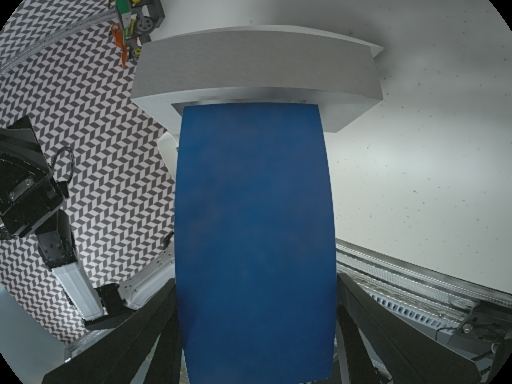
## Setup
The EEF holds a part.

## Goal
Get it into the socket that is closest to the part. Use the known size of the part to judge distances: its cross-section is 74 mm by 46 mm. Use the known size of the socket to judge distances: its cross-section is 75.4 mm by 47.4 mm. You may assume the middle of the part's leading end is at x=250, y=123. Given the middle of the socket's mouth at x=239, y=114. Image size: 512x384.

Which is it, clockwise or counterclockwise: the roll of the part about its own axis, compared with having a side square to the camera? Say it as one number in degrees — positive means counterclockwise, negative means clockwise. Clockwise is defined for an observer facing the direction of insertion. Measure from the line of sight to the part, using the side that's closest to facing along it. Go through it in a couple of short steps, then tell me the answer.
Across its leading end, its midline runs from x=193, y=126 to x=307, y=124
Square to the camera, that would run from x=193, y=127 to x=308, y=123
So it's rolled about 1° clockwise
Final answer: -1

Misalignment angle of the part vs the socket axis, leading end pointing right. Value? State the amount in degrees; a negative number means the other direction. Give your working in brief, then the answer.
Leading end at x=250, y=123
50 mm back along its center line: x=253, y=202
If it were straight, that would be at x=252, y=203
The difference has a component of 0.6 px right
At about 1.73 px/mm, that's 0.6 / 1.73 = 0.3 mm
Its tail end leans asin(0.3 / 50) = 0° that way
Final answer: 0

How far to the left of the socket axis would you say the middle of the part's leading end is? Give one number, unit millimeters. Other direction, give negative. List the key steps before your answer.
Leading end at x=250, y=123, socket at x=239, y=114
Gap along the axis ≈ 6.6 mm
Pushed straight in, it lands at x=250, y=114
Its miss has a component of 11.4 px right
Scale that way ≈ 1.57 px/mm
Offset = 11.4 / 1.57 = 7.3 mm
Final answer: -7.3

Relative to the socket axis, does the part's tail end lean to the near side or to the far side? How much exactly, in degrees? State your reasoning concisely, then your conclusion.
If it were straight, the part would be seen about 70° from end-on
It's seen about 59° from end-on
Its tail end leans 70 - 59 = 11° to the near side, so its leading end points to the far side
Final answer: Near side, 11 deg

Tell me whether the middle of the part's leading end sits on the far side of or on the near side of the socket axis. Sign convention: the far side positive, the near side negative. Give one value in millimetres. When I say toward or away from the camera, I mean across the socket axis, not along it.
-1.0

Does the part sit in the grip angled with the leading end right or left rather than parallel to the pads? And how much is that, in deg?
Left, 1 deg
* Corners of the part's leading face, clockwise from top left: x=183, y=106, x=318, y=104, x=300, y=139, x=200, y=141
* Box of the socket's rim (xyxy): [170, 100, 306, 128]
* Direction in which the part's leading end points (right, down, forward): [-0.03, -0.98, 0.21]
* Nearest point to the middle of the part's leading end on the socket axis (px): x=239, y=124
